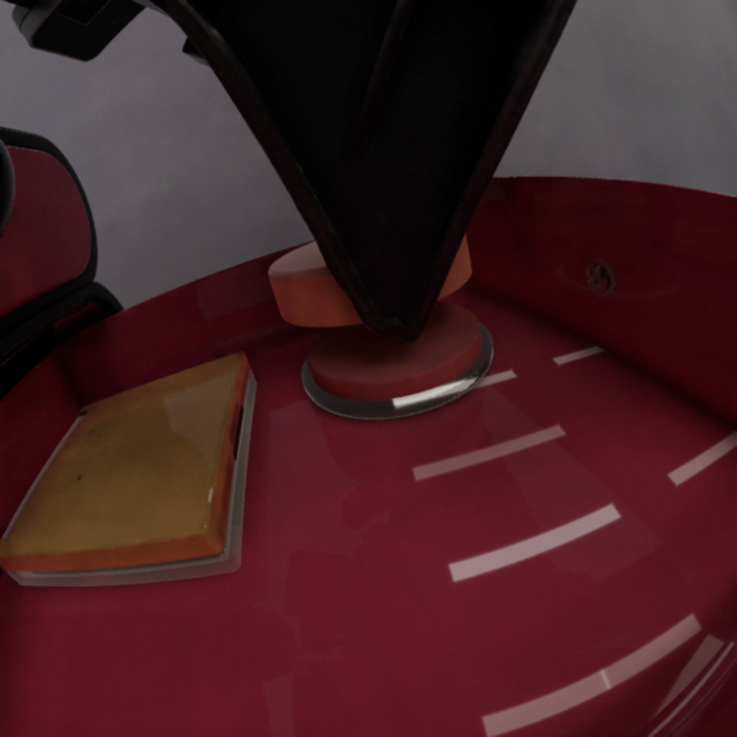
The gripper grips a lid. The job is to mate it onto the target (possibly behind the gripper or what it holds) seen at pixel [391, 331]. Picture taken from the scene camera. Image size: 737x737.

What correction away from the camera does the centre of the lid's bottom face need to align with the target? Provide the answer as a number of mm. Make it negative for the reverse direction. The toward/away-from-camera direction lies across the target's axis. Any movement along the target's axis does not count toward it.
-9.8
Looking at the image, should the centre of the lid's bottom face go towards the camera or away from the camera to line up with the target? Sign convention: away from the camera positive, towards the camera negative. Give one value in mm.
-9.8
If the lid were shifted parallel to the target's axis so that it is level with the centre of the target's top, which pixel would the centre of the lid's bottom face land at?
[382, 320]
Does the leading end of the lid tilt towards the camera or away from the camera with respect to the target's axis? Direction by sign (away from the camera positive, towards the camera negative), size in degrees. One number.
0
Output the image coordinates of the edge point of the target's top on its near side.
[401, 376]
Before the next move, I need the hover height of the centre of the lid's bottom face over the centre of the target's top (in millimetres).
11.5 mm
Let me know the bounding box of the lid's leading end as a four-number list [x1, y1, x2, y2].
[281, 255, 472, 328]
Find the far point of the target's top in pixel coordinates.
[384, 303]
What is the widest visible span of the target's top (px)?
178 px
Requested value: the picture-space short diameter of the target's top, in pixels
74 px
